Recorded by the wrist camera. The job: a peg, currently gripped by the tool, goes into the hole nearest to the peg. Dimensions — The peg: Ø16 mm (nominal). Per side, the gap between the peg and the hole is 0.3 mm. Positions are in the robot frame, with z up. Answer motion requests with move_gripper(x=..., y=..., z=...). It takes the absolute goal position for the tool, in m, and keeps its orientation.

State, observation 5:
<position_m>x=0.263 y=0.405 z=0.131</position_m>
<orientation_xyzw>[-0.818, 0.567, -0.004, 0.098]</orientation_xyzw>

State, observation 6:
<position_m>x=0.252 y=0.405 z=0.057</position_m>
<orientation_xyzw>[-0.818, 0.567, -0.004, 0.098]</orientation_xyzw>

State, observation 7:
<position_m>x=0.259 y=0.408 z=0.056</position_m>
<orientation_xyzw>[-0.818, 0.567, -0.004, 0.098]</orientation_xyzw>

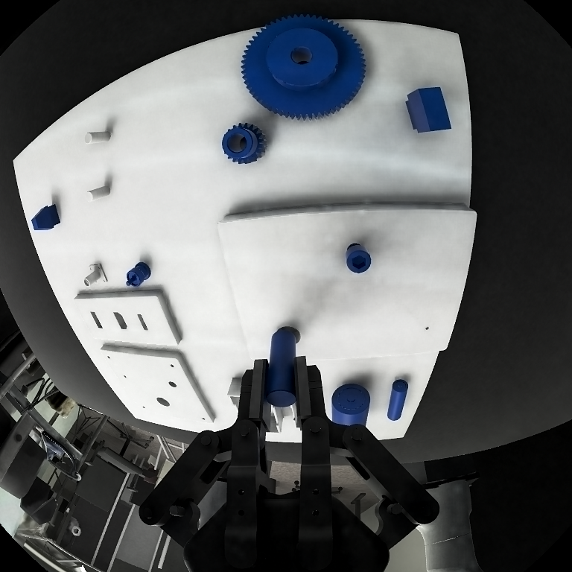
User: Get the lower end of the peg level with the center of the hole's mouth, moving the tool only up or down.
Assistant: move_gripper(x=0.259, y=0.408, z=0.052)
